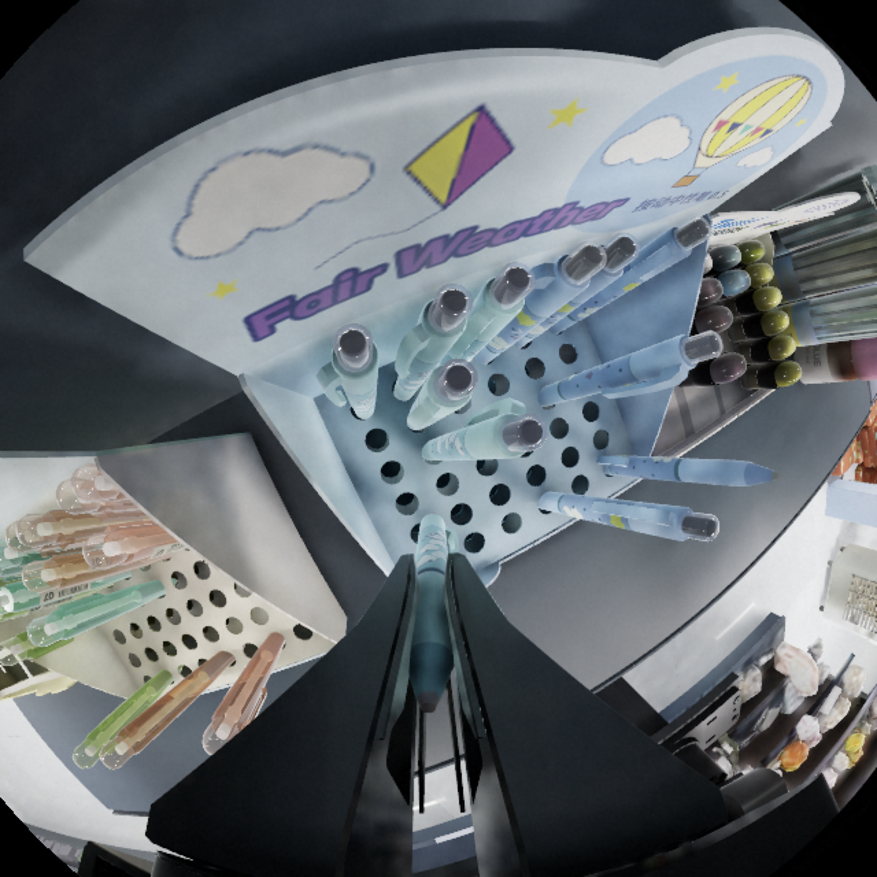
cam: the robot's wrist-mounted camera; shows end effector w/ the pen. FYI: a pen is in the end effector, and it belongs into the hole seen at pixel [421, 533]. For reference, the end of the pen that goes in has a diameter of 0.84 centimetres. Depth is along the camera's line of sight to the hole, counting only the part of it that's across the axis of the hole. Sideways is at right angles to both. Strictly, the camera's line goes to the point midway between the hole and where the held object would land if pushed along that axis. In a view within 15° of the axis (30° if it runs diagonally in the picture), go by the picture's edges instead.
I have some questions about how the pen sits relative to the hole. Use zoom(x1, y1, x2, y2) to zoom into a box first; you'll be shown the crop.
zoom(360, 470, 500, 610)
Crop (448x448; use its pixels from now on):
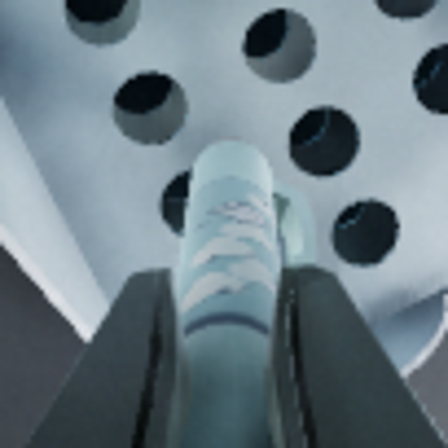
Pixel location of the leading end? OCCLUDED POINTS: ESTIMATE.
[231, 160]
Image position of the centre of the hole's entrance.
[197, 204]
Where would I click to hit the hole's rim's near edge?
[182, 171]
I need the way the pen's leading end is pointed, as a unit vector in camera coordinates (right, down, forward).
[-0.01, 0.00, 1.00]
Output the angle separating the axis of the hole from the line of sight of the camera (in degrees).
18
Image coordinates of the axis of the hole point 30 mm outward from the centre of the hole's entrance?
[223, 270]
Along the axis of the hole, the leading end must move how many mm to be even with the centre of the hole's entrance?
2 mm
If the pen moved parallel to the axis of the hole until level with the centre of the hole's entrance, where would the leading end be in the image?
[230, 157]
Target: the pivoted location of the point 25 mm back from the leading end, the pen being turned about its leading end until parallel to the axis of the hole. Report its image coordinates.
[257, 208]
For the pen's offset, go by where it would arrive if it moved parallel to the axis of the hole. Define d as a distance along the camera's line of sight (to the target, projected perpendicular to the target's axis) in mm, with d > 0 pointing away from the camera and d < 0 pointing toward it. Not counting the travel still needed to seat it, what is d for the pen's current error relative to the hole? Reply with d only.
-5
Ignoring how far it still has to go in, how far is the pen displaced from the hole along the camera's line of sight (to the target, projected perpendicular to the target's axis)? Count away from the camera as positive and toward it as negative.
-5 mm
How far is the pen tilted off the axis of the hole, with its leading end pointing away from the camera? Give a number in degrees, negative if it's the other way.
6
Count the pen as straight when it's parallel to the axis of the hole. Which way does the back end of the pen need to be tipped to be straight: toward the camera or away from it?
The back end needs to be tipped away from the camera.
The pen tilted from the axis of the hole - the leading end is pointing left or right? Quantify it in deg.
6 degrees right
